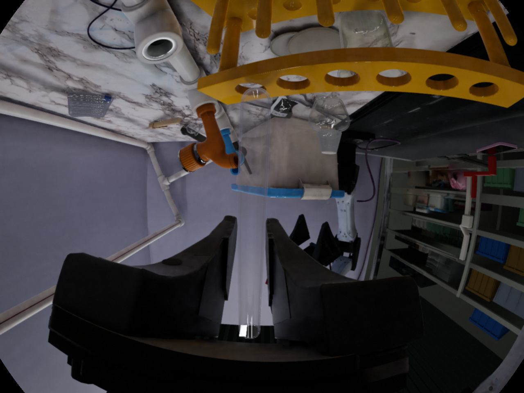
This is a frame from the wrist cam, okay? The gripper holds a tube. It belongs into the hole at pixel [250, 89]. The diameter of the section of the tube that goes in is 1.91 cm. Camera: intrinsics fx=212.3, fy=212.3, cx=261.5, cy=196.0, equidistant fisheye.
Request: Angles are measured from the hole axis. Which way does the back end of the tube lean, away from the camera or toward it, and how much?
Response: Away from the camera, 9 degrees.

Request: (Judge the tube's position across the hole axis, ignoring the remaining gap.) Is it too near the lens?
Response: Yes

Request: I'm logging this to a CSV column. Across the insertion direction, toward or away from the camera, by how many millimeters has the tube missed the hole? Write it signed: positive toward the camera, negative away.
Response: 12.7

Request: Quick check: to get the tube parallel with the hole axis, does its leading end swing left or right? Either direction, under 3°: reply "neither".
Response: neither

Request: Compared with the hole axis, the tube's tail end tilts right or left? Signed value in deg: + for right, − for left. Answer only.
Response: 1

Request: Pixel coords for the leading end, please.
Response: (256, 87)

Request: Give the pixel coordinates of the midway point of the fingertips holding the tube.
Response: (251, 212)

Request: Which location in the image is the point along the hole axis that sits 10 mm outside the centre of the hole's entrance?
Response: (249, 102)

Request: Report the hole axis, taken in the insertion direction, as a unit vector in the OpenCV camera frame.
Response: [0.04, -1.00, -0.07]

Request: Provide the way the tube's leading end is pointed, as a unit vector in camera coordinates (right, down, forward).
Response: [0.04, -0.97, -0.22]

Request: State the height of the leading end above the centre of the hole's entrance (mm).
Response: 4.0

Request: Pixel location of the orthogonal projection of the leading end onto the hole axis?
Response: (250, 94)
